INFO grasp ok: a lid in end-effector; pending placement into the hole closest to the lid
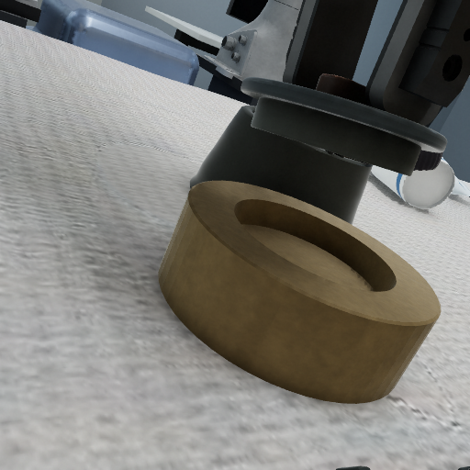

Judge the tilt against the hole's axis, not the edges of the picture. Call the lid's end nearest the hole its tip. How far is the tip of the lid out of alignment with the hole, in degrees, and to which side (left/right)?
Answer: 7 degrees, right

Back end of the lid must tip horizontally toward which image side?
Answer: Right

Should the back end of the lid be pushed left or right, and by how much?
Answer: Right, 7°

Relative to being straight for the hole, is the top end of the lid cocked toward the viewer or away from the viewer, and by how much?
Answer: Away from the viewer, 8°

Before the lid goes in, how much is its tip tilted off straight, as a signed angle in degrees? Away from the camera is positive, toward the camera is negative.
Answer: -8°

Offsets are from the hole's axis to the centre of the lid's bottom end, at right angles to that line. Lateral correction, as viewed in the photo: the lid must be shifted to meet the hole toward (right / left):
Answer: Right

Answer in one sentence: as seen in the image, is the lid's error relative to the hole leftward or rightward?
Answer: Its error is leftward.

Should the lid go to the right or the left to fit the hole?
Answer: It should go to the right.

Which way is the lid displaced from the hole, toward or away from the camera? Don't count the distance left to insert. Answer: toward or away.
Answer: toward

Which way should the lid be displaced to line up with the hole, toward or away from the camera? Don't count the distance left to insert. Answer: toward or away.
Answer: away

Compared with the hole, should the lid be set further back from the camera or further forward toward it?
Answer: Further back
